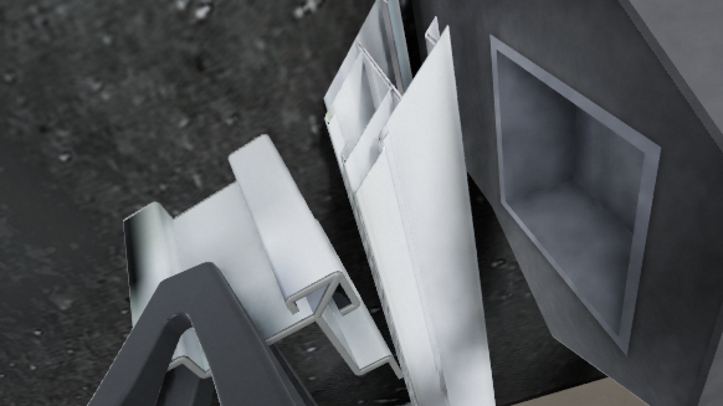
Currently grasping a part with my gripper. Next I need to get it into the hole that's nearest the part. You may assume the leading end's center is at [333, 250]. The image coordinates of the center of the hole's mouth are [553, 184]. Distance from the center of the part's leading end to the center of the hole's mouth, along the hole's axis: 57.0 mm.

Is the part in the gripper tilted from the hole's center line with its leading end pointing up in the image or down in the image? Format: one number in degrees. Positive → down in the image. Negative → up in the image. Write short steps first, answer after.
Leading end at [333, 250]
30 mm back along its center line: [237, 304]
If it were straight, that would be at [229, 284]
The difference has a component of 20.9 px down in the image
At about 3.62 px/mm, that's 20.9 / 3.62 = 5.8 mm
Its tail end leans asin(5.8 / 30) = 11° that way, so its leading end points up in the image
So: -11

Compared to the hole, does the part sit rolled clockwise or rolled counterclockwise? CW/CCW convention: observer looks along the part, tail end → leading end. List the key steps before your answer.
Across its leading end, its midline runs from [301, 191] to [377, 331]
Matched to the hole, that would run from [305, 199] to [372, 322]
So it's rolled about 7° clockwise
So: clockwise

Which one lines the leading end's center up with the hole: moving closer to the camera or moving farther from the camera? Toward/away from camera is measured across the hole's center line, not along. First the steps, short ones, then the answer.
Leading end at [333, 250], hole at [553, 184]
Gap along the axis ≈ 57.0 mm
Pushed straight in, it lands at [556, 178]
Its miss has a component of 5.0 px closer to the camera
Scale that way ≈ 1.73 px/mm
Offset = 5.0 / 1.73 = 2.9 mm
So: farther
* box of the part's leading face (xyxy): [266, 131, 404, 376]
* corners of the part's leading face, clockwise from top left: [266, 131], [328, 239], [404, 376], [341, 270]
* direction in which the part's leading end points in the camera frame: [0.86, -0.49, -0.17]
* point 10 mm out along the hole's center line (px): [513, 197]
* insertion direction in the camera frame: [0.93, -0.31, -0.18]
